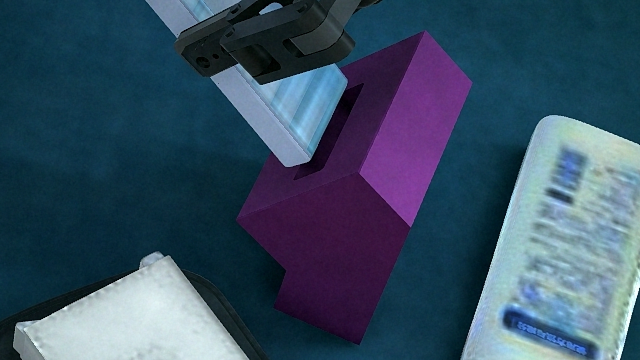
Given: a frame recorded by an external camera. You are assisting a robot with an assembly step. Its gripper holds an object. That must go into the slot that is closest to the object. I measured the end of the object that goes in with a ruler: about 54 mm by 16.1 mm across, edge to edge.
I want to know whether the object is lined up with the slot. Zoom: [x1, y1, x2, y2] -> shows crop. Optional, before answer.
[220, 70, 410, 260]
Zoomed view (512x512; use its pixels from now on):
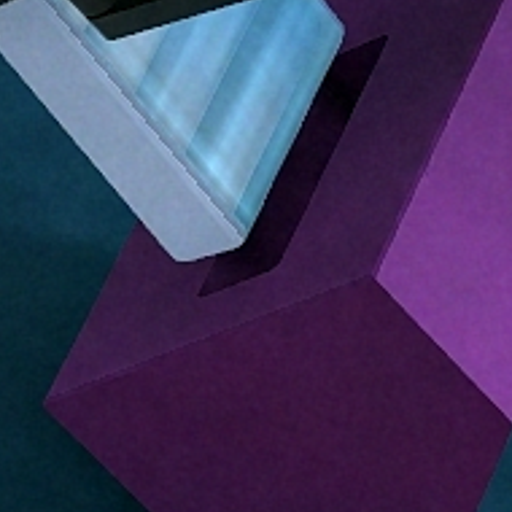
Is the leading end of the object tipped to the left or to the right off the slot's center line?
left
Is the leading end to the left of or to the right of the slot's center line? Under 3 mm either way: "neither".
neither
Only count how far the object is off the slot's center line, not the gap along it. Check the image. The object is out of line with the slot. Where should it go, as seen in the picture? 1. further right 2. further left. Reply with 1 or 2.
1
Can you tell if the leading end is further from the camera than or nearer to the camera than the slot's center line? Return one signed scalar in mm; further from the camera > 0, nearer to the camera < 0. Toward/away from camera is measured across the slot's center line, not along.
+1.6
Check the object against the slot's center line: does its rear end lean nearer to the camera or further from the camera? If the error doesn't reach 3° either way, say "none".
nearer
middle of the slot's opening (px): (294, 164)
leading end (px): (265, 148)
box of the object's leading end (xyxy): [177, 32, 351, 268]
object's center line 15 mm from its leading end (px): (215, 86)
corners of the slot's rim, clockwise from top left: (310, 66), (391, 31), (277, 267), (194, 300)
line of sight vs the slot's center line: 68°
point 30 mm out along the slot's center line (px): (179, 43)
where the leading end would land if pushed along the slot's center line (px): (284, 168)
